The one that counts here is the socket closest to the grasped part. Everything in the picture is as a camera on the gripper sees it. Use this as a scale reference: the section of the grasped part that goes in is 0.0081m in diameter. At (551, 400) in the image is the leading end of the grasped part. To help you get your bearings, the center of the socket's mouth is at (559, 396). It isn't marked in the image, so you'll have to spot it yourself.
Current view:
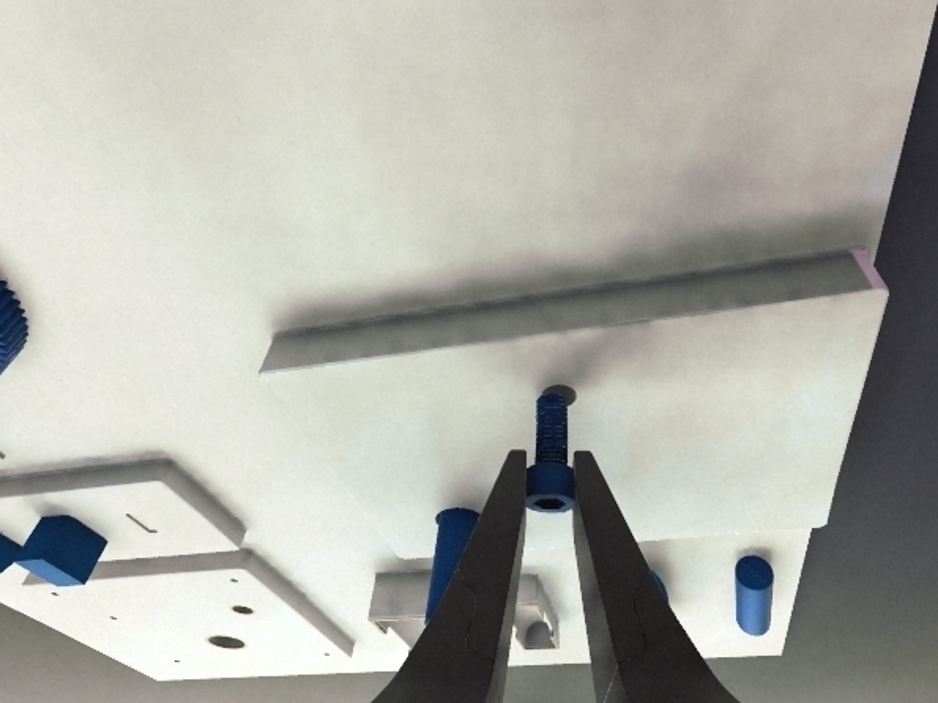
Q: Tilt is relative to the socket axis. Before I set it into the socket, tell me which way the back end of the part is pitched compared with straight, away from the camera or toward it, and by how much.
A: Away from the camera by 9°
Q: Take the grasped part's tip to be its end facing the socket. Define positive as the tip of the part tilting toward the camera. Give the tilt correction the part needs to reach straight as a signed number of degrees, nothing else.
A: -9
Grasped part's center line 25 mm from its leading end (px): (550, 491)
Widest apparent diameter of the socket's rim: 34 px
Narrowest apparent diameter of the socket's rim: 22 px
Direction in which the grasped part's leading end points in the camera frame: [0.04, -0.82, 0.57]
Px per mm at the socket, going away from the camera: 2.5
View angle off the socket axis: 50 deg
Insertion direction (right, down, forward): [0.03, -0.72, 0.70]
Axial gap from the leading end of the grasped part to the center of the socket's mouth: 1.5 mm
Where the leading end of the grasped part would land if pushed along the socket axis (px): (551, 395)
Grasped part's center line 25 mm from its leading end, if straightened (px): (552, 483)
